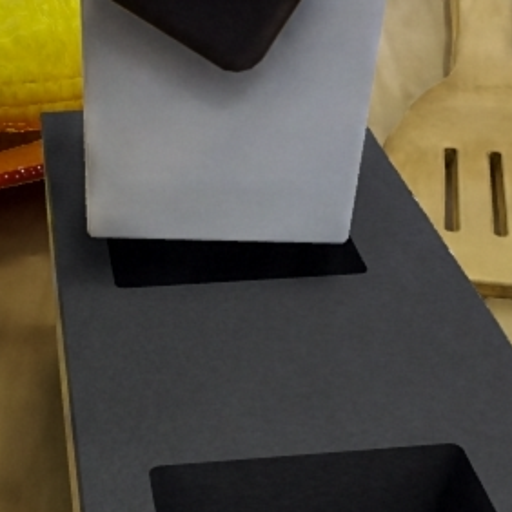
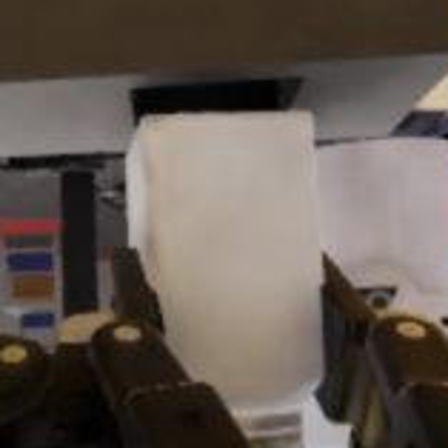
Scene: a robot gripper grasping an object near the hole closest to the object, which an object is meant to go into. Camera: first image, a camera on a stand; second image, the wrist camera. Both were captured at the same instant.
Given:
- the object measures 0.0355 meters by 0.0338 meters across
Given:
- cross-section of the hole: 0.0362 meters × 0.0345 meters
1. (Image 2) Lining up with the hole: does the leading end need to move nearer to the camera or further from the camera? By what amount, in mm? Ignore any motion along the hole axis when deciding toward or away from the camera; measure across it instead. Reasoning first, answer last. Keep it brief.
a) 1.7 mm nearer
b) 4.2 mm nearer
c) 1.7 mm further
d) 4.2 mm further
Image 2: leading end at [209, 135], hole at [210, 110]
Image 1: leading end at [214, 186], hole at [223, 222]
Let g be the gap along the axis, d the offset away from image 2's camera, and s the offset to the right in image 2
s ≈ -0.6 mm
In image 2 it looks 5.3 mm out along the axis: 0.96 g + 0.29 d = 5.3
In image 1 it looks -1.5 mm across the axis (right is positive): 0.97 d - 0.26 s = -1.5
Solving: g = 6.0 mm, d = -1.7 mm
Answer: c
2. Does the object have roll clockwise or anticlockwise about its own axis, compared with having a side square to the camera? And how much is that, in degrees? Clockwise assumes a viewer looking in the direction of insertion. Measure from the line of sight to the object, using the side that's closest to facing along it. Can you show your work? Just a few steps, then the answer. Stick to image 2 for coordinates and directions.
Across its leading end, its midline runs from [132, 137] to [286, 133]
Square to the camera, that would run from [132, 141] to [289, 128]
So it's rolled about 12° clockwise
Answer: 12 deg clockwise
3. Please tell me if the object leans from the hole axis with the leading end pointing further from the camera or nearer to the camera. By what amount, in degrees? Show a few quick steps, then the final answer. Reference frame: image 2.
If it were straight, the object would be seen about 75° from end-on
It's seen about 76° from end-on
Its tail end leans 76 - 75 = 1° further from the camera, so its leading end points nearer to the camera
Answer: 1 deg nearer
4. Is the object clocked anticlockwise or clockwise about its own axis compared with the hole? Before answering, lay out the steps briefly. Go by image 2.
Across its leading end, its midline runs from [132, 137] to [286, 133]
Matched to the hole, that would run from [131, 139] to [289, 130]
So it's rolled about 8° clockwise
Answer: Clockwise
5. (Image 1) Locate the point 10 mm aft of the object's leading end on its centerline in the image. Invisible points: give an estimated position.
[218, 119]
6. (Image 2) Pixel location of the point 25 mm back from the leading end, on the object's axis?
[215, 249]
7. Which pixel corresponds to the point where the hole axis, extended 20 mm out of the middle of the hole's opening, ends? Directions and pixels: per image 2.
[215, 199]
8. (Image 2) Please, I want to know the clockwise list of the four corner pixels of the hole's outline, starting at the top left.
[128, 88], [305, 76], [279, 128], [135, 136]
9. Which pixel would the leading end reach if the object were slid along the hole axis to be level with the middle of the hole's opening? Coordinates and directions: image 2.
[208, 107]
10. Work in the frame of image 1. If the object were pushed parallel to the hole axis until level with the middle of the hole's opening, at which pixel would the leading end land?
[213, 225]
